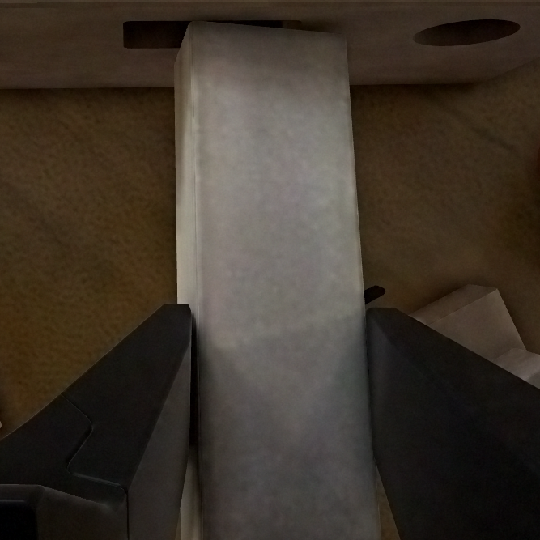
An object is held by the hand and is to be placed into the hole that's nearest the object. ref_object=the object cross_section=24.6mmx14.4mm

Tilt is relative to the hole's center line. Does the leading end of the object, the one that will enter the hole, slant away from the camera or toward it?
away

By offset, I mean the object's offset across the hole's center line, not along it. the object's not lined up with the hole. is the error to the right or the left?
to the right

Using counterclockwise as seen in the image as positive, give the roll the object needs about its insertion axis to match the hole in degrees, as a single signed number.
7

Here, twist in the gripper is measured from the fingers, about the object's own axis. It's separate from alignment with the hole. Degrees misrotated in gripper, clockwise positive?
+11°
